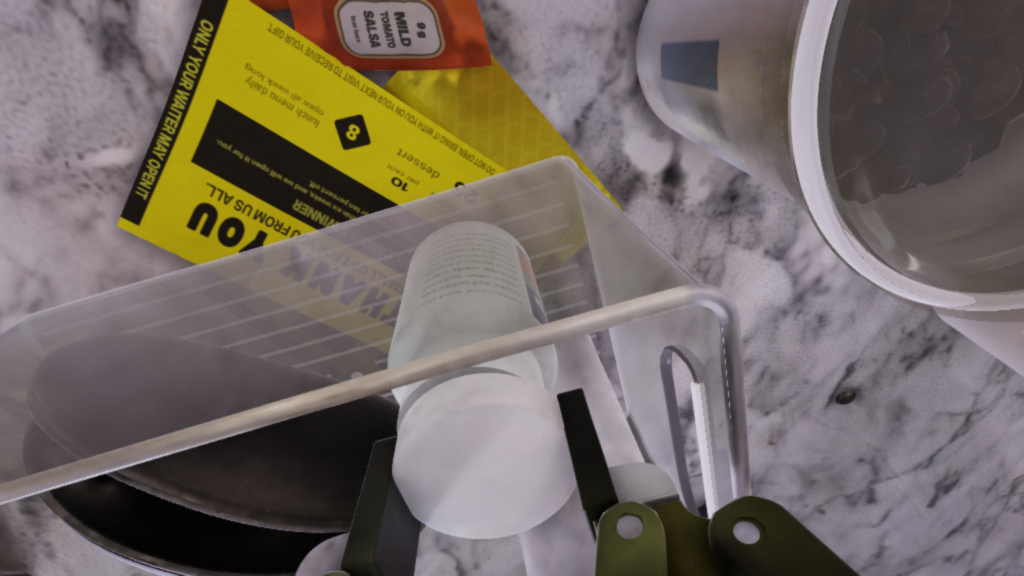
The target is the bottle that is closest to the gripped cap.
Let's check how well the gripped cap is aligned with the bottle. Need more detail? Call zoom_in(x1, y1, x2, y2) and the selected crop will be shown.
zoom_in(320, 246, 650, 576)
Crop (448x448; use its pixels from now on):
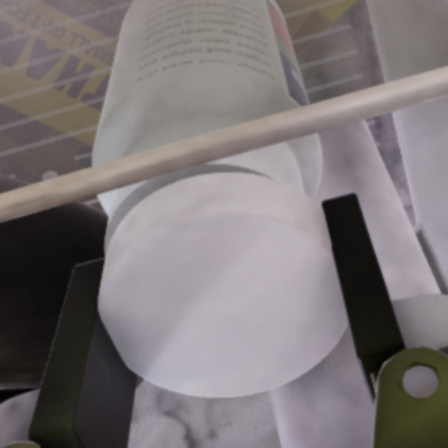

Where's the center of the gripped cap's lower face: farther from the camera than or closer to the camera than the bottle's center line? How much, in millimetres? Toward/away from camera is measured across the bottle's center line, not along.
Farther, 4.5 mm

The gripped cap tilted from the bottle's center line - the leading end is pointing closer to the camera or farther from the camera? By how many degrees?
0°

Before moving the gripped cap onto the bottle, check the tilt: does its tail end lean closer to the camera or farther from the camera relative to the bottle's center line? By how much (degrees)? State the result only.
0°

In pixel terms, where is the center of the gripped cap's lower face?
[225, 269]

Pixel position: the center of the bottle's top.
[210, 250]

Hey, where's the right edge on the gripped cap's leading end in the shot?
[343, 263]

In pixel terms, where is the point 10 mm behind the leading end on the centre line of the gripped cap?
[227, 308]

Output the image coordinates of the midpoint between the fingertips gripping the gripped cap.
[228, 256]

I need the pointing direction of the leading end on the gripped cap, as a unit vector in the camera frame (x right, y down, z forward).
[-0.08, -0.43, 0.90]

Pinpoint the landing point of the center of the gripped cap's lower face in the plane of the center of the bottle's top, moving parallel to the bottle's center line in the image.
[225, 267]

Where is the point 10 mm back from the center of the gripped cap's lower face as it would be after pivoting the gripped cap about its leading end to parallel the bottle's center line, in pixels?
[227, 308]

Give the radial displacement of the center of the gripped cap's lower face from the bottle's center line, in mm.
5.3 mm

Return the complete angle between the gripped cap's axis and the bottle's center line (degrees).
0°
